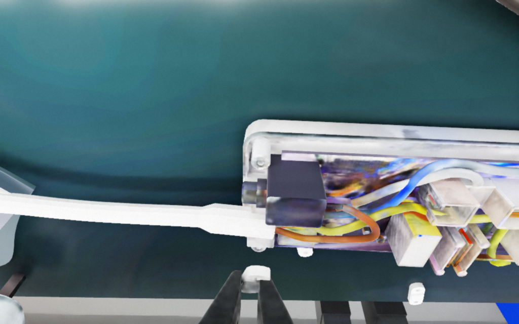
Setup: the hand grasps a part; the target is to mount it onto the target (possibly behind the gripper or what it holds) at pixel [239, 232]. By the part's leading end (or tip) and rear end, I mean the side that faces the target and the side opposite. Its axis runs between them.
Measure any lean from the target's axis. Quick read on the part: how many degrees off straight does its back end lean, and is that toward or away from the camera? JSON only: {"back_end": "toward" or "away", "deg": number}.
{"back_end": "away", "deg": 14.3}

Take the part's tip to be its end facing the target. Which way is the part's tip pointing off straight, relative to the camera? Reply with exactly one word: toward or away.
toward

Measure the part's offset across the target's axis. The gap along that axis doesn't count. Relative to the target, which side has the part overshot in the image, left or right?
Right

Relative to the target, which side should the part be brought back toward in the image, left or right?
Left

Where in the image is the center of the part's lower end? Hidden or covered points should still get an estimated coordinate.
(253, 275)

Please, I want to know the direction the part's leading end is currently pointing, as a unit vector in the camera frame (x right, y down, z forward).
[0.03, -0.78, 0.62]

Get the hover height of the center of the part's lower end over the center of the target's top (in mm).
17.6 mm

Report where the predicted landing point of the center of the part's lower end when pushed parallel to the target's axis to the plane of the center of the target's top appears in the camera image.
(255, 234)

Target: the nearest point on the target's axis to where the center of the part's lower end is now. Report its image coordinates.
(234, 273)
